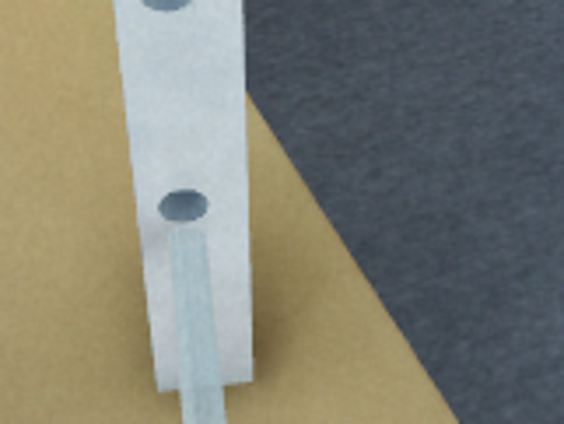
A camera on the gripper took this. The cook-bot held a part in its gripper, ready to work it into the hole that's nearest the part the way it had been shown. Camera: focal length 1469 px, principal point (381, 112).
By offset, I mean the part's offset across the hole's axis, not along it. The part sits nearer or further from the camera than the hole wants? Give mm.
Further, 3.6 mm.
